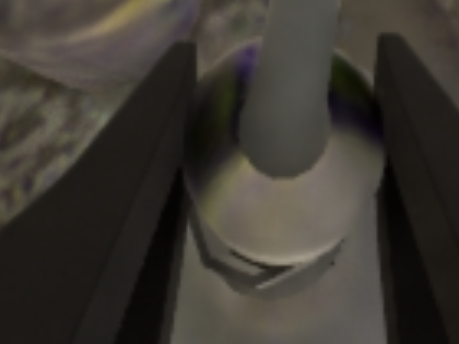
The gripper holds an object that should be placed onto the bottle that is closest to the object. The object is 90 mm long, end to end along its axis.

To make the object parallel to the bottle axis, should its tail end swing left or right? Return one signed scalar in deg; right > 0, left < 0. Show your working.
Leading end at x=283, y=160
50 mm back along its center line: x=286, y=73
If it were straight, that would be at x=191, y=102
The difference has a component of 92.3 px right
At about 11.17 px/mm, that's 92.3 / 11.17 = 8.3 mm
Its tail end leans asin(8.3 / 50) = 10° that way, so its leading end points left
=> -10
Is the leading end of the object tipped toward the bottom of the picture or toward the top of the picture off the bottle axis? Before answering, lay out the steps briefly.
Leading end at x=283, y=160
50 mm back along its center line: x=286, y=73
If it were straight, that would be at x=191, y=102
The difference has a component of 29.1 px toward the top of the picture
At about 12.06 px/mm, that's 29.1 / 12.06 = 2.4 mm
Its tail end leans asin(2.4 / 50) = 3° that way, so its leading end points toward the bottom of the picture
=> down
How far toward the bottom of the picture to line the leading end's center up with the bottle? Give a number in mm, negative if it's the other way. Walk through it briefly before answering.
Leading end at x=283, y=160, bottle at x=252, y=204
Gap along the axis ≈ 4.4 mm
Pushed straight on, it lands at x=287, y=163
Its miss has a component of 40.5 px toward the top of the picture
Scale that way ≈ 7.82 px/mm
Offset = 40.5 / 7.82 = 5.2 mm
=> +5.2
